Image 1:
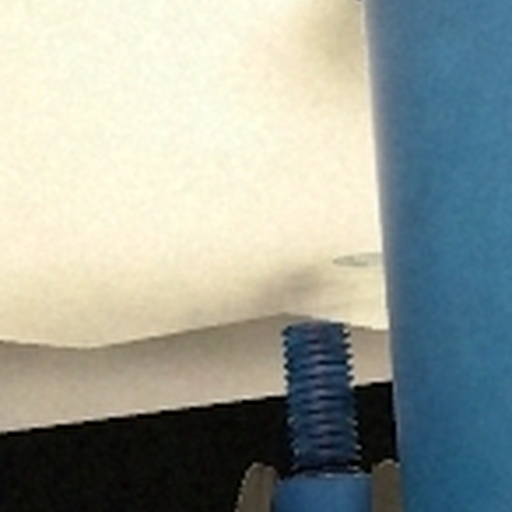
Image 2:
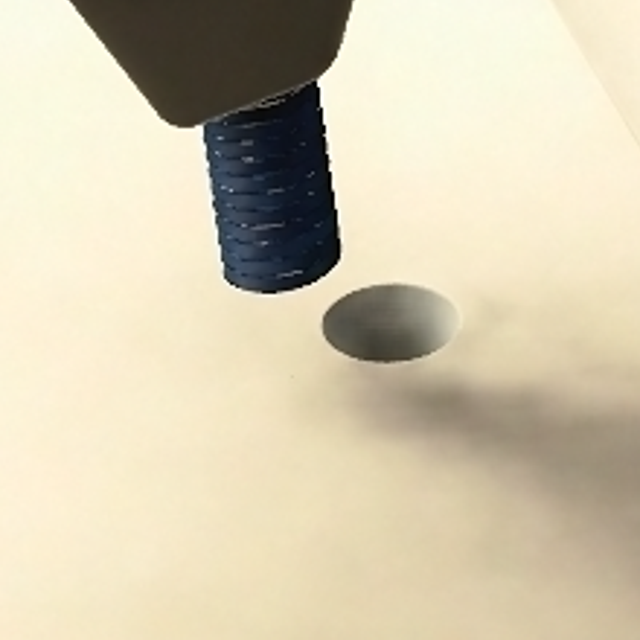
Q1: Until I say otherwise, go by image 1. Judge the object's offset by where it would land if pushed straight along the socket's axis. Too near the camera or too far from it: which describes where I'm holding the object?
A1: Too near the camera.
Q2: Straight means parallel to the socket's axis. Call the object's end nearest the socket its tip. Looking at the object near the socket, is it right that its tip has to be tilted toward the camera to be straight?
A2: Yes
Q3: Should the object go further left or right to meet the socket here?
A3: right
